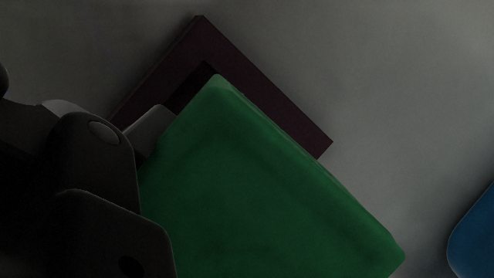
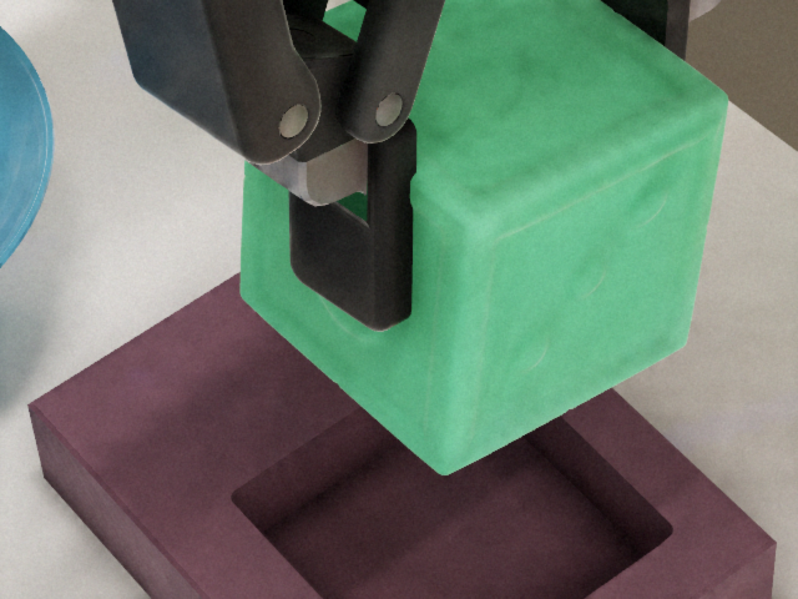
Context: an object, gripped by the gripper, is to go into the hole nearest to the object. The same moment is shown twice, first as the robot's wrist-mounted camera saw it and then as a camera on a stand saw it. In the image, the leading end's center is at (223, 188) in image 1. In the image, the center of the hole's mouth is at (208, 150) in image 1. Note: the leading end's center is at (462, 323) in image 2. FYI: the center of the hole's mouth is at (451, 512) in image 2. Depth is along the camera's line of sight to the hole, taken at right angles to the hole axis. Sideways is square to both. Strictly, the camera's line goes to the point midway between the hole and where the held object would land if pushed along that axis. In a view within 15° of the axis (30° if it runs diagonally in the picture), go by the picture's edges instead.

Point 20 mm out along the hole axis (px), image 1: (216, 164)
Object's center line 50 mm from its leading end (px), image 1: (224, 268)
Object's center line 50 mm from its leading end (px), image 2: (483, 82)
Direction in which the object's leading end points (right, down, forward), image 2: [-0.05, 0.75, 0.66]
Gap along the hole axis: 51.2 mm
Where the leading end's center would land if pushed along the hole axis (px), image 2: (469, 500)
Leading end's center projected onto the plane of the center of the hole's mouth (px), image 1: (201, 144)
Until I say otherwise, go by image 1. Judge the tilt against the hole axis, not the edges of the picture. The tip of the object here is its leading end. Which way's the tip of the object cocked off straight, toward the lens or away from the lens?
Away
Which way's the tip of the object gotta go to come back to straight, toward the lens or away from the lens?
Toward
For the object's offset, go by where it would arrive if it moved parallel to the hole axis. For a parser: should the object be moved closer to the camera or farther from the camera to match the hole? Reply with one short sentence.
It should be moved farther from the camera.
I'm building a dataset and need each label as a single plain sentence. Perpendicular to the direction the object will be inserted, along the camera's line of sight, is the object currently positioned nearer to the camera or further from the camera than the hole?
It is positioned nearer to the camera.
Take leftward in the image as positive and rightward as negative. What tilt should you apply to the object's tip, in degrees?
8°
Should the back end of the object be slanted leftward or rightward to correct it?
It should be slanted rightward.
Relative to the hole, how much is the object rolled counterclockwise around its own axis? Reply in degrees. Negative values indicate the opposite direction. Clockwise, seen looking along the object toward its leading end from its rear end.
1
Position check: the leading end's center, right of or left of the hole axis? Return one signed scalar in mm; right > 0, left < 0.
-1.6
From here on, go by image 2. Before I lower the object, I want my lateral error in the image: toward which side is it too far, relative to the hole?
The right.
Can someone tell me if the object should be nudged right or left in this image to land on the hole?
It should be nudged left.
